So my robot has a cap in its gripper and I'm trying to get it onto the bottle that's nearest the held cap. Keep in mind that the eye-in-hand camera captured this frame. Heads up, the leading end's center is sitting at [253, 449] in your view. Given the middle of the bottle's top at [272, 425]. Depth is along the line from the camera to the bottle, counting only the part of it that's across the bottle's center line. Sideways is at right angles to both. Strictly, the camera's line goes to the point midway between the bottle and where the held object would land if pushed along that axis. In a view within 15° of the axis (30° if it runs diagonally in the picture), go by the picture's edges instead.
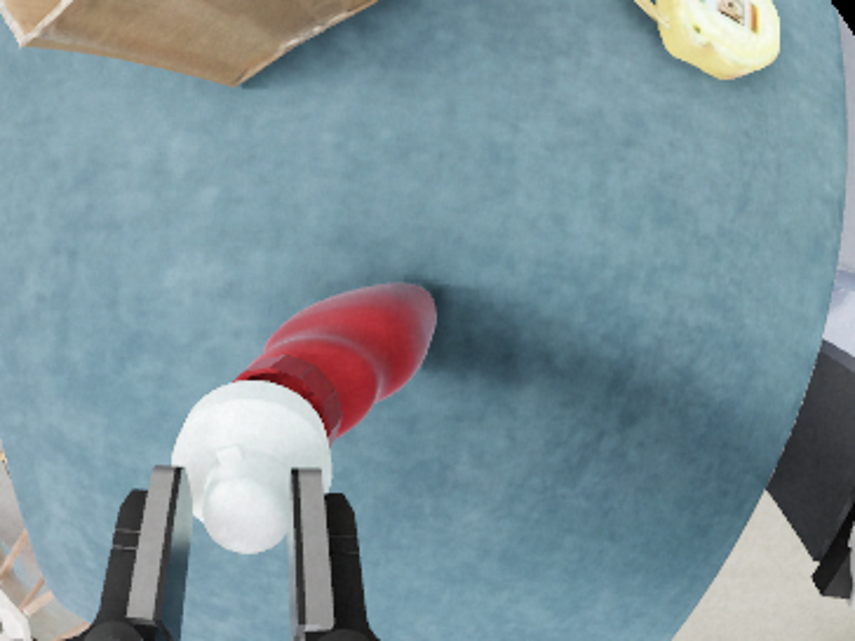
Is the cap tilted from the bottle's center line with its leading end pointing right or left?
Left
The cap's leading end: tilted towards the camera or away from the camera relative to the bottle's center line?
Away
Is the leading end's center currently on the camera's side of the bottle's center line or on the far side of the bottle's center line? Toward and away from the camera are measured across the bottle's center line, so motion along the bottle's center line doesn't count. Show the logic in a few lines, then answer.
Leading end at [253, 449], bottle at [272, 425]
Gap along the axis ≈ 11.6 mm
Pushed straight on, it lands at [270, 432]
Its miss has a component of 6.3 px away from the camera
Scale that way ≈ 2.68 px/mm
Offset = 6.3 / 2.68 = 2.4 mm
So: Far side
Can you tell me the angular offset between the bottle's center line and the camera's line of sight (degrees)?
36°
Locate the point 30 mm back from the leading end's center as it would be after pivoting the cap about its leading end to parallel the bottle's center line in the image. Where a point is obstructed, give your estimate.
[199, 507]
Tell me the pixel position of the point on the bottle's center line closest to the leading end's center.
[255, 442]
